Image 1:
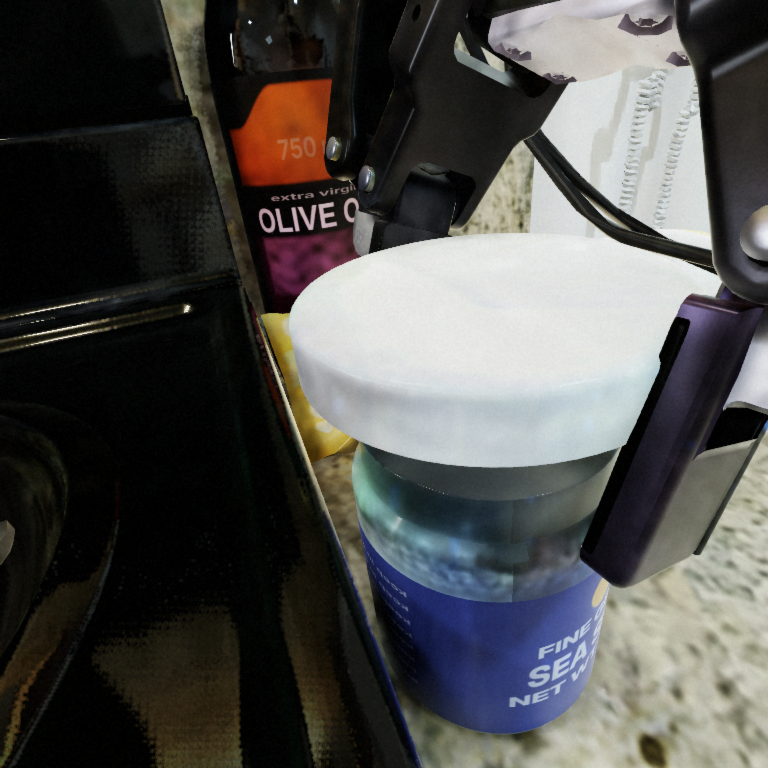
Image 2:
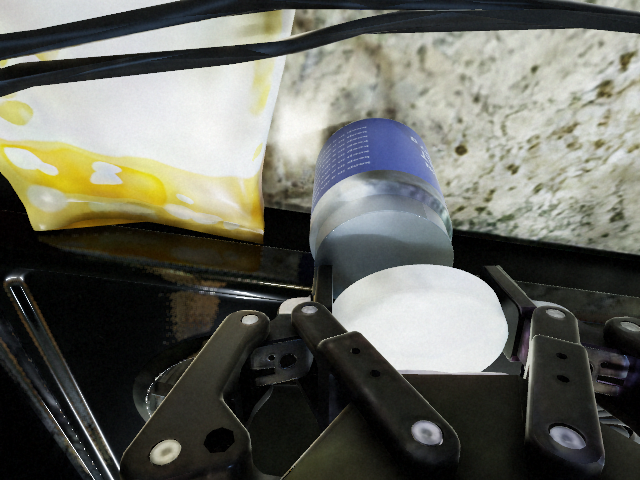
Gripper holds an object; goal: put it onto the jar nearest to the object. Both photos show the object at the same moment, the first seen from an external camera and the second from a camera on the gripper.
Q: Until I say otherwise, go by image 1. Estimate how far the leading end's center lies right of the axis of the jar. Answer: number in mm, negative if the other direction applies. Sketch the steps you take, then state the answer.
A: Leading end at [481, 343], jar at [482, 403]
Gap along the axis ≈ 22.0 mm
Pushed straight on, it lands at [480, 439]
Its miss has a component of 1.4 px left
Scale that way ≈ 4.73 px/mm
Offset = 1.4 / 4.73 = 0.3 mm
Answer: -0.3
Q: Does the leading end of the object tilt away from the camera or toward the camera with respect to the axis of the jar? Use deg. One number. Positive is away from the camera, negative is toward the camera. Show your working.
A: Leading end at [481, 343]
10 mm back along its center line: [481, 290]
If it were straight, that would be at [482, 290]
The difference has a component of 0.3 px toward the camera
At about 2.08 px/mm, that's 0.3 / 2.08 = 0.1 mm
Its tail end leans asin(0.1 / 10) = 1° that way, so its leading end points away from the camera
Answer: 1
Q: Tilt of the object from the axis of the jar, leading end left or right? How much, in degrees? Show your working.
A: Leading end at [481, 343]
10 mm back along its center line: [481, 290]
If it were straight, that would be at [482, 290]
The difference has a component of 0.7 px left
At about 6.06 px/mm, that's 0.7 / 6.06 = 0.1 mm
Its tail end leans asin(0.1 / 10) = 1° that way, so its leading end points right
Answer: right, 1°
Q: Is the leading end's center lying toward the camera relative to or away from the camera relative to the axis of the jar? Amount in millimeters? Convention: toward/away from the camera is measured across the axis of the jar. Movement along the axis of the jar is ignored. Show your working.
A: Image 1: leading end at [481, 343], jar at [482, 403]
Image 2: leading end at [411, 323], jar at [383, 267]
Let g be the gap along the axis, d the offset away from image 1's camera, and s the offset to the right in image 1
s ≈ -0.3 mm
In image 1 it looks 10.9 mm out along the axis: 0.83 g + 0.56 d = 10.9
In image 2 it looks 23.0 mm out along the axis: 0.71 g - 0.56 d - 0.44 s = 23.0
Solving: g = 21.9 mm, d = -13.0 mm
Answer: toward, 13.0 mm
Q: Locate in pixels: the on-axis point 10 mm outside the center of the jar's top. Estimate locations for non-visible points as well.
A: [482, 365]
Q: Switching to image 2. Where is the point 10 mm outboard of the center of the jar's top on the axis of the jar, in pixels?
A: [385, 285]
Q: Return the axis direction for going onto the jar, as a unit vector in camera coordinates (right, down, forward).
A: [0.03, -0.65, 0.76]
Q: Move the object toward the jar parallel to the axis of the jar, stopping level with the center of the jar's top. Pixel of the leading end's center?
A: [403, 282]
